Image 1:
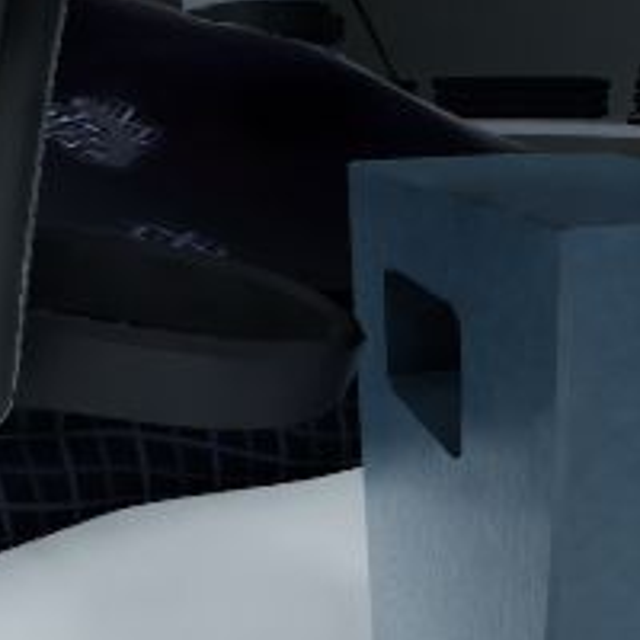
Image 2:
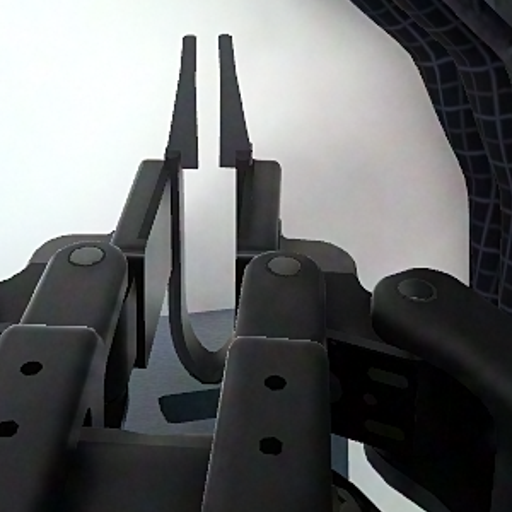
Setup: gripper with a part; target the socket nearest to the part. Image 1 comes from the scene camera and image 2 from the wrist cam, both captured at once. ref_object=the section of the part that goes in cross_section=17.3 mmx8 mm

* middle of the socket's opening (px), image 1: (418, 354)
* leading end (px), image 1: (350, 360)
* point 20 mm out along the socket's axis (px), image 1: (194, 382)
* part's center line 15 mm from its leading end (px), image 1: (184, 331)
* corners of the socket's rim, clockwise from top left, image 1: (382, 260), (461, 311), (462, 469), (387, 386)
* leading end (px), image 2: (211, 373)
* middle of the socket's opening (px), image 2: (212, 403)
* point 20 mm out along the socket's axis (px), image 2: (211, 307)
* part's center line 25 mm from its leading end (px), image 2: (210, 273)
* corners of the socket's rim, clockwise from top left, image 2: (155, 396), (253, 383), (271, 409), (166, 425)
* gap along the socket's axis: 6.3 mm
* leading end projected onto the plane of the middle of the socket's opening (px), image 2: (211, 403)
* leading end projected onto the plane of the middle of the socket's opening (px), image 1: (419, 352)

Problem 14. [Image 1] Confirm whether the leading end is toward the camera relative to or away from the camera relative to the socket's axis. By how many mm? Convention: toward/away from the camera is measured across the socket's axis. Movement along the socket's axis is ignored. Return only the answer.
0.3 mm toward

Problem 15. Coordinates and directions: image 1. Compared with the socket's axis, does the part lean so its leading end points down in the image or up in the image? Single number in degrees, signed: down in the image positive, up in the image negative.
16

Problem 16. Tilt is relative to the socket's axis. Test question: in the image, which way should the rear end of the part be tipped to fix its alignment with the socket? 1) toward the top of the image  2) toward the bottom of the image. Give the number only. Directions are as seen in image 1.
2

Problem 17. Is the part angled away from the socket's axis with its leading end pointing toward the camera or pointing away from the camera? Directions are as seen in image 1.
away

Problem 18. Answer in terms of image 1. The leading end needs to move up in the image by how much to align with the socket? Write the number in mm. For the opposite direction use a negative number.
-0.2

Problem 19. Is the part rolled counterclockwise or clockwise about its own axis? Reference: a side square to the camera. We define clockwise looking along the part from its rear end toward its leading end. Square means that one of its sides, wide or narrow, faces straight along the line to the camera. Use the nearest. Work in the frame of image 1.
clockwise

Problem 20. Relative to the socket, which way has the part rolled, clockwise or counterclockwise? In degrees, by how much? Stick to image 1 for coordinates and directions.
20 degrees clockwise

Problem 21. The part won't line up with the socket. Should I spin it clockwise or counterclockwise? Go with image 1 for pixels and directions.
Spin it 20° counterclockwise.
